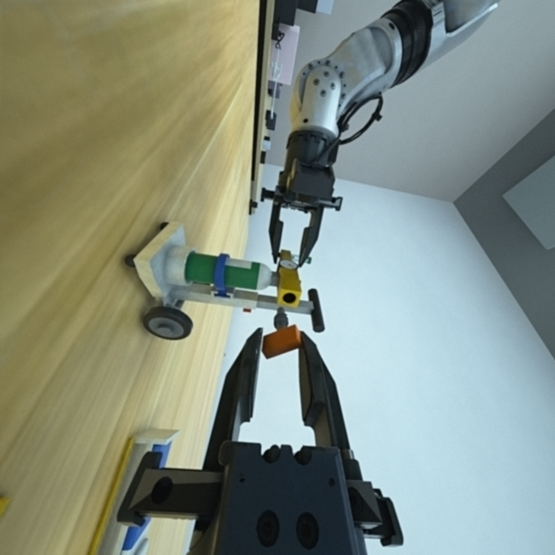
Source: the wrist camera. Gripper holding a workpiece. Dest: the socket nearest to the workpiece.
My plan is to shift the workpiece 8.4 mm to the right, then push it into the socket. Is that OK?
Not yet. Tilt the workpiece's back end 9° away from the viewer, pivoting on its leading end. Then make that move, and push it straight in.
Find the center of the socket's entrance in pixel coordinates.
(289, 298)
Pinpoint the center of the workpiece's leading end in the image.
(280, 307)
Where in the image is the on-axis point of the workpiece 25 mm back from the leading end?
(281, 324)
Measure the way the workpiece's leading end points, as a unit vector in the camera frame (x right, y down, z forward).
[0.01, -0.38, 0.93]
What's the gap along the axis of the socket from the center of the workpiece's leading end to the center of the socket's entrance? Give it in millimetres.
13.5 mm
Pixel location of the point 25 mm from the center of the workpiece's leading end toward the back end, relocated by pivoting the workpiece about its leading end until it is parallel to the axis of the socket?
(281, 328)
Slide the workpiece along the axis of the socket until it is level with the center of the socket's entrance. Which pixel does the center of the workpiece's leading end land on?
(280, 298)
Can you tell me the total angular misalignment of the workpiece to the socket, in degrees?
9
